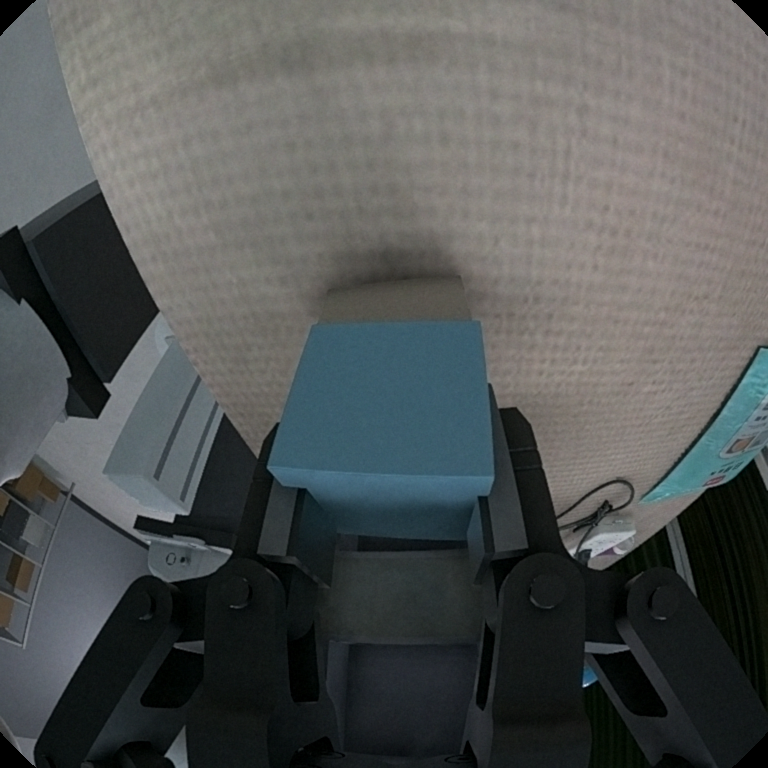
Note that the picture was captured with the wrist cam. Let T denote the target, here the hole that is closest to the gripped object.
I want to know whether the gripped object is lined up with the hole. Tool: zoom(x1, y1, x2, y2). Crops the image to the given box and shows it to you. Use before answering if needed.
zoom(240, 290, 540, 590)
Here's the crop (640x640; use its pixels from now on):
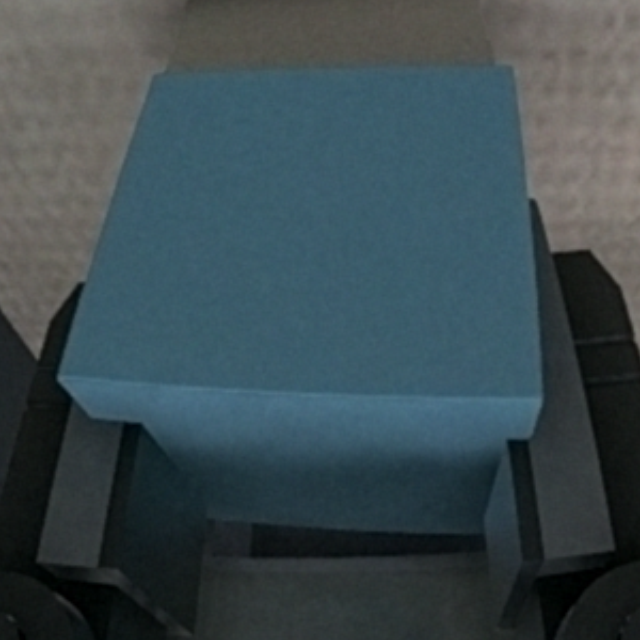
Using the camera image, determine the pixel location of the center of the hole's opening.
(358,429)
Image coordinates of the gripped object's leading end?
(348,392)
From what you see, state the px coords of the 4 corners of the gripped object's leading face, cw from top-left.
(227,271), (494,274), (497,534), (180,516)
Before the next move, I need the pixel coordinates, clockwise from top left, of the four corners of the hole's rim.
(234,325), (486,309), (510,549), (208,557)
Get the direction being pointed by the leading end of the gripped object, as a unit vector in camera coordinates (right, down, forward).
[0.13, 0.64, 0.76]
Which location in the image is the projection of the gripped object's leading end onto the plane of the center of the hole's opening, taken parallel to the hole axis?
(356,428)
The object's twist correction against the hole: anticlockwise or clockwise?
The twist correction is anticlockwise.
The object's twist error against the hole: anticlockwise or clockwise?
The twist error is clockwise.
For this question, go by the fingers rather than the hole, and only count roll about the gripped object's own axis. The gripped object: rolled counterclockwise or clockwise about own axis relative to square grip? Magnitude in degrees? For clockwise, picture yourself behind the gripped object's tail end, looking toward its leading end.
clockwise, 5 deg
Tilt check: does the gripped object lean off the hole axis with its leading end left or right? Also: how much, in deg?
left, 1 deg
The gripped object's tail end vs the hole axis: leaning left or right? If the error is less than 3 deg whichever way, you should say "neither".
neither
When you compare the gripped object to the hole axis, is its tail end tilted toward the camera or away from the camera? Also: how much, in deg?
toward, 4 deg
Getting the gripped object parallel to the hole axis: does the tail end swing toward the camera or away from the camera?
away
